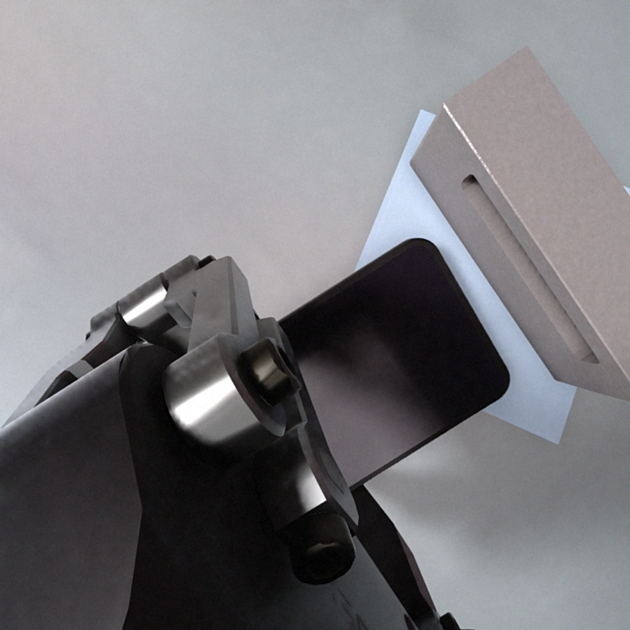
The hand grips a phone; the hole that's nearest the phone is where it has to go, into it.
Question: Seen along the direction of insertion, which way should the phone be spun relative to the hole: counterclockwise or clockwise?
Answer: It should be spun counterclockwise.
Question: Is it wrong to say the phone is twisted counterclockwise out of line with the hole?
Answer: Yes
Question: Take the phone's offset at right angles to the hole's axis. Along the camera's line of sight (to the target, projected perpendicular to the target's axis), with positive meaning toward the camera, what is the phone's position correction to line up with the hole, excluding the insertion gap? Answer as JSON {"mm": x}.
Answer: {"mm": 18}
